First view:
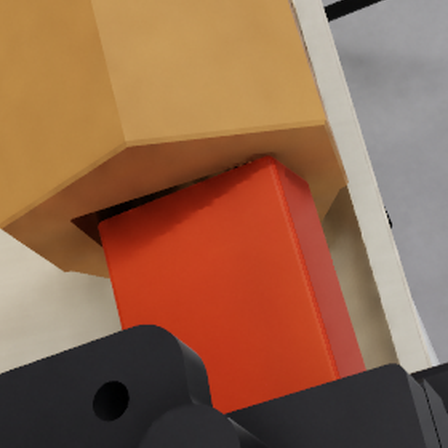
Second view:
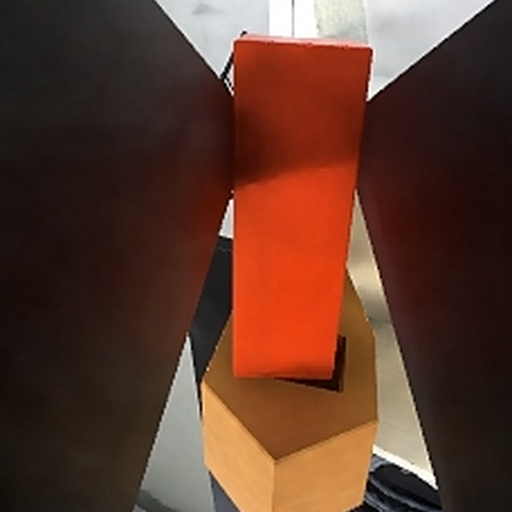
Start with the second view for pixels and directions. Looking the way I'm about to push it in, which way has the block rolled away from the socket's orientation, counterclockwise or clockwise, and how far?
Counterclockwise, 11°.
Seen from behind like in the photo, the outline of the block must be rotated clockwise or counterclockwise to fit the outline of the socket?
clockwise
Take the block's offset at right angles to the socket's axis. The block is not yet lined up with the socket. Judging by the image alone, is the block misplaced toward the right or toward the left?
Toward the left
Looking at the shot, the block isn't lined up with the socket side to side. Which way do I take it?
Right
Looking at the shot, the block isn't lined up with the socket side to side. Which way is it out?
Left
